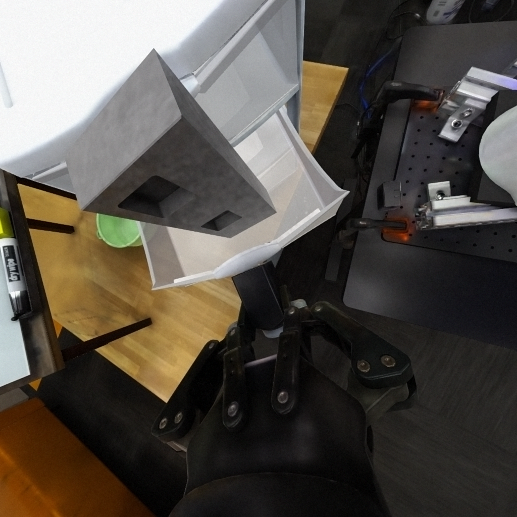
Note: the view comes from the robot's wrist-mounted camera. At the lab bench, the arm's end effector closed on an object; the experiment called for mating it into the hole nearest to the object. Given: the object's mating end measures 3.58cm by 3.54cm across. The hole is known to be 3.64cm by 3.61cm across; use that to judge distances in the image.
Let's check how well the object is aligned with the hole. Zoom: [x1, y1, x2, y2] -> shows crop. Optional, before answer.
[100, 160, 340, 400]
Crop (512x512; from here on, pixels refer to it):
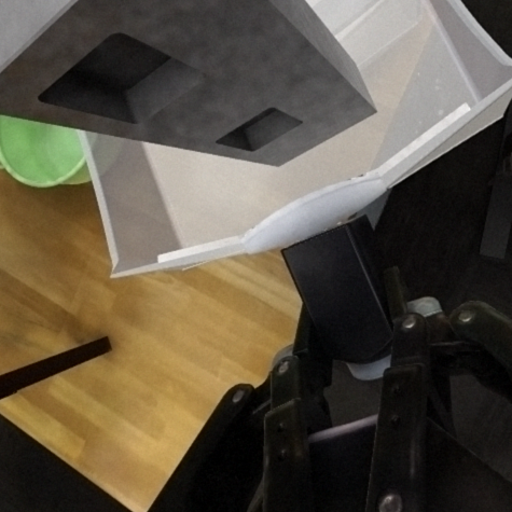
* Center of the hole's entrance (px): (261, 131)
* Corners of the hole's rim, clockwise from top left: (213, 142), (271, 106), (304, 122), (253, 152)
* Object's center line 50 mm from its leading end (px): (365, 328)
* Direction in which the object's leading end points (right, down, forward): [-0.38, -0.92, 0.01]
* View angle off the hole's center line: 68°
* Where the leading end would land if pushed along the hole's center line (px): (276, 114)

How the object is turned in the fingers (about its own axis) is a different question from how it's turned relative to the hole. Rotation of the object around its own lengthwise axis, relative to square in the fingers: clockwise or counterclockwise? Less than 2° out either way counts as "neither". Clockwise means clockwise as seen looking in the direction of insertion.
Counterclockwise

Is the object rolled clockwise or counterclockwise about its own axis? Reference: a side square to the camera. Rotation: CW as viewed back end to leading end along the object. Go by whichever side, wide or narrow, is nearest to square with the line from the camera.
Counterclockwise

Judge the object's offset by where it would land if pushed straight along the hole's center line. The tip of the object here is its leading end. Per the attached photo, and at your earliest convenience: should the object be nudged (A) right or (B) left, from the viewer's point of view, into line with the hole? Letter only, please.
B

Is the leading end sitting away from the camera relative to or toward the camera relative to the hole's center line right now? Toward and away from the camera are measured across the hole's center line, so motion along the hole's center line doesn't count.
Toward

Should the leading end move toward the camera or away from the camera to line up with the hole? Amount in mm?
Away, 13.3 mm

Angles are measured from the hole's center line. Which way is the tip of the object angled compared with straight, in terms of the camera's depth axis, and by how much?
Toward the camera, 6°
